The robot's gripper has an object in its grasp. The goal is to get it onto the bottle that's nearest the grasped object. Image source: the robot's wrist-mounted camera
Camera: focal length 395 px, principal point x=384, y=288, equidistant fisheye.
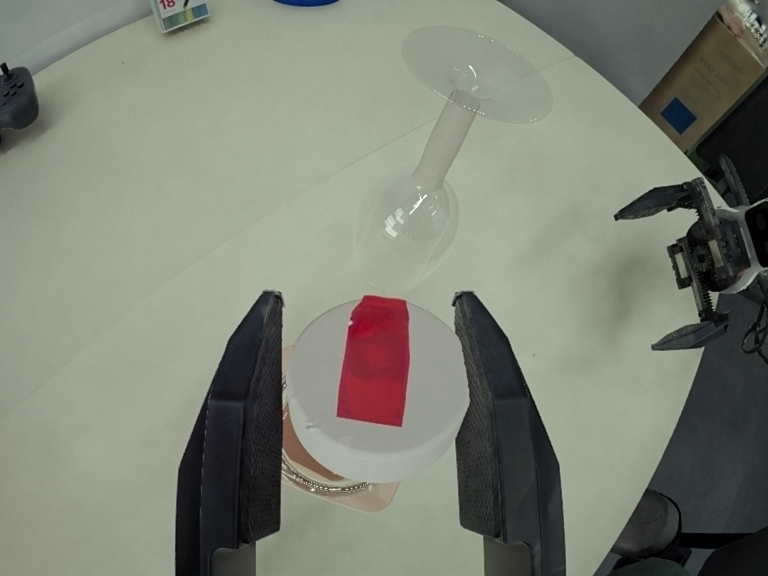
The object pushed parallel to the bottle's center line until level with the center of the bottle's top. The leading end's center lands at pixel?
x=369, y=403

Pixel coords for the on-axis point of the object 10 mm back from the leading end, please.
x=379, y=378

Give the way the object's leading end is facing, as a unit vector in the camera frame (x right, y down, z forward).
[-0.06, 0.66, 0.75]

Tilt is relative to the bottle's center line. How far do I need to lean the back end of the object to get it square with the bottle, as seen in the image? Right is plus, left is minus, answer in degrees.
8°

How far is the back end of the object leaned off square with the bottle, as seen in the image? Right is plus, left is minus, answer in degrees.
-8°

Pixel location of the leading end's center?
x=377, y=398

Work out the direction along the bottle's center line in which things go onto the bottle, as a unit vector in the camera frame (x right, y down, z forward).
[-0.21, 0.40, 0.89]

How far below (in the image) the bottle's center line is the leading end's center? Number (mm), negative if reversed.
-5

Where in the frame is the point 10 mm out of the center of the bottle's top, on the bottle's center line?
x=344, y=419

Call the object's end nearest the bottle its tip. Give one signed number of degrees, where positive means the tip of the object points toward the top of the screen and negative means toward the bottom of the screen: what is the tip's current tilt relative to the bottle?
-17

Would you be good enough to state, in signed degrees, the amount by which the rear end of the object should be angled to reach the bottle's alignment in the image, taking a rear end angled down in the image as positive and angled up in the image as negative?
+17°

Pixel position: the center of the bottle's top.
x=339, y=422
